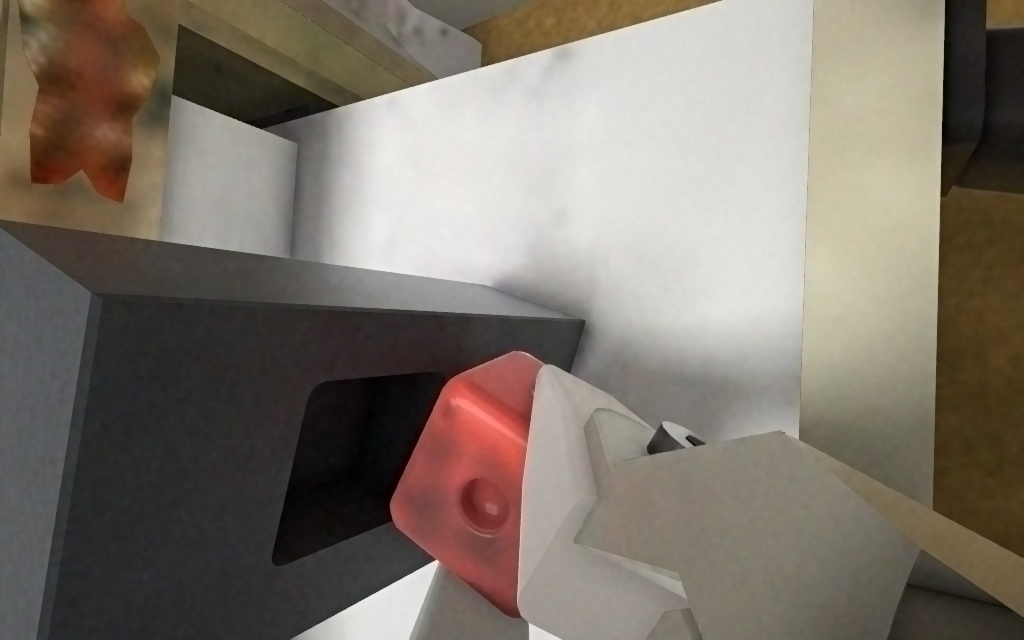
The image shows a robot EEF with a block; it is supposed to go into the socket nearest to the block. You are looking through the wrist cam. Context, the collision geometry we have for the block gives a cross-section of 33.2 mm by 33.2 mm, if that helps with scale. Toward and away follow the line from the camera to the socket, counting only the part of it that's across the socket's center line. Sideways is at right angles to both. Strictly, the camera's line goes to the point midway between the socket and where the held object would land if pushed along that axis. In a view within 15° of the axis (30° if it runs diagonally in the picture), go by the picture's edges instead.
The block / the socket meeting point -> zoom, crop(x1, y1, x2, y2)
crop(140, 110, 670, 640)
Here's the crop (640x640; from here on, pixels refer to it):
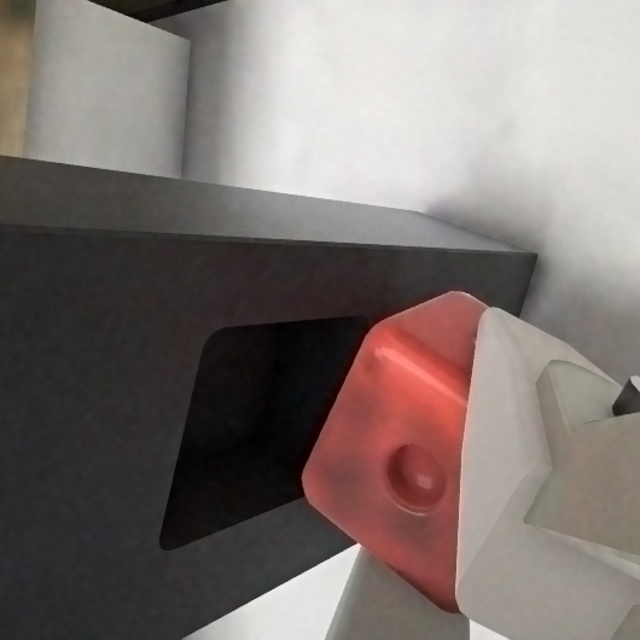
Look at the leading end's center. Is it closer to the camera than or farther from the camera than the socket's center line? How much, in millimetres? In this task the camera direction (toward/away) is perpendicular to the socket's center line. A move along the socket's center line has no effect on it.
Farther, 9 mm
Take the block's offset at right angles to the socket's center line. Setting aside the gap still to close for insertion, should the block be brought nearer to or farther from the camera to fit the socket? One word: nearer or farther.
nearer
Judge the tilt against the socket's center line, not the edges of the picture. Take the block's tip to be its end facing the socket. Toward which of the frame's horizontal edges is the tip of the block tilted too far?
Toward the top edge
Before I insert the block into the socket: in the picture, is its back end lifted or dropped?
Dropped
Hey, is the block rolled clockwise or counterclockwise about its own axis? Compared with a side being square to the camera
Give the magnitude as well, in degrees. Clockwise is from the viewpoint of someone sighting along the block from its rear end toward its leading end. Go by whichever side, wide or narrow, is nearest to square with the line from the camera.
Counterclockwise, 30 deg
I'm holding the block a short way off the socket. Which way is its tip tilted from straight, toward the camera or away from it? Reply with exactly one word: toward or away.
toward
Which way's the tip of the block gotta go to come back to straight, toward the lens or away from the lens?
Away
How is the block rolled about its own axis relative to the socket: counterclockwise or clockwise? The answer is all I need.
Counterclockwise
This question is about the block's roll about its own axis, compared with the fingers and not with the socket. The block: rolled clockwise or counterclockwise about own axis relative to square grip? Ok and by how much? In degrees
Counterclockwise, 7 deg
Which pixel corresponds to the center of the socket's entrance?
[276, 421]
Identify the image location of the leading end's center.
[379, 378]
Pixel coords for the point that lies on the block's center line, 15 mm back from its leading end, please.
[450, 428]
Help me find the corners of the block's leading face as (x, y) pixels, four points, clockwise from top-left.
[367, 319], [455, 283], [387, 419], [287, 491]
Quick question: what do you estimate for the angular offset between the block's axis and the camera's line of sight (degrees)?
74 deg
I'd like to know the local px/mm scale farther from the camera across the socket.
3.9
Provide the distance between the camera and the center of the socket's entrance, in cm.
10.9 cm
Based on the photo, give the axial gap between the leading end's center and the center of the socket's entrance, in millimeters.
6 mm
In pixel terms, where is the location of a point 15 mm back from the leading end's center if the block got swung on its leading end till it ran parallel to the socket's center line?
[449, 416]
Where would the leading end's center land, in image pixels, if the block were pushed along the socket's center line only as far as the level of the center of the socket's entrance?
[352, 363]
